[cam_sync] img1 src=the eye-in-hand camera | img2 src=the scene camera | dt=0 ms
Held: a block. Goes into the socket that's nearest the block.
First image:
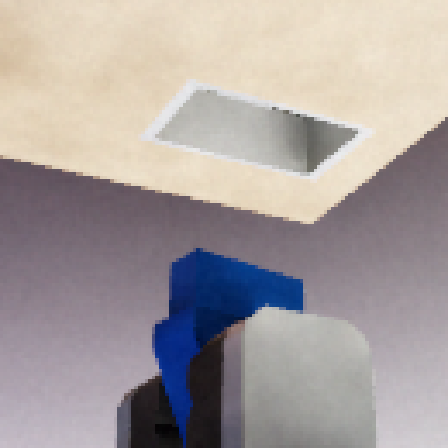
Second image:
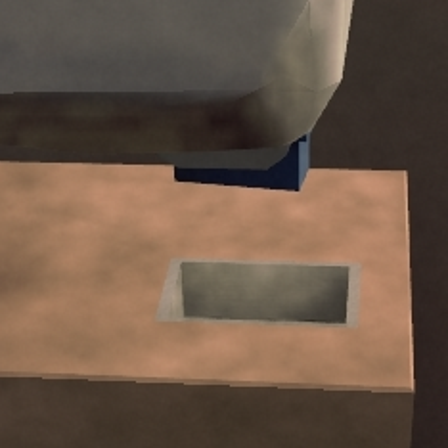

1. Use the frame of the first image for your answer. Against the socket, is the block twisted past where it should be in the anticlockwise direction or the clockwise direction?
clockwise
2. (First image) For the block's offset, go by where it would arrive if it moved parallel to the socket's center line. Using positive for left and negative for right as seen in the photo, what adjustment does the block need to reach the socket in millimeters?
-3.0 mm
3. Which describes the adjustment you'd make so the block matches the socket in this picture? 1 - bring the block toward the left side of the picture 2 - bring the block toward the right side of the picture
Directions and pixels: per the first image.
2
